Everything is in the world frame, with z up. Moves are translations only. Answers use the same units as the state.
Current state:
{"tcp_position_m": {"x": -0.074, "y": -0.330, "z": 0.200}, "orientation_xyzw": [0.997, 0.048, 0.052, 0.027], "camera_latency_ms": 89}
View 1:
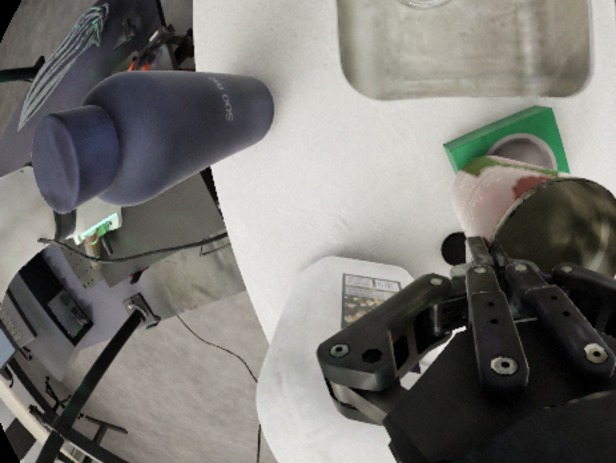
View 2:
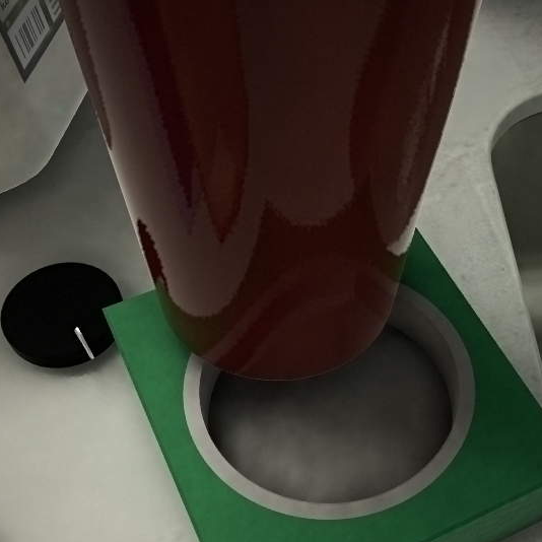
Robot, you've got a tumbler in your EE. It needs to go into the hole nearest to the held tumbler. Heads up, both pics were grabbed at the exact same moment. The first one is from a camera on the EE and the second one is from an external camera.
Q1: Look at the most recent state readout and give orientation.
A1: [0.997, 0.048, 0.052, 0.027]
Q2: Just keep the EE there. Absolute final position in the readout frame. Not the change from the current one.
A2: {"x": -0.074, "y": -0.330, "z": 0.200}
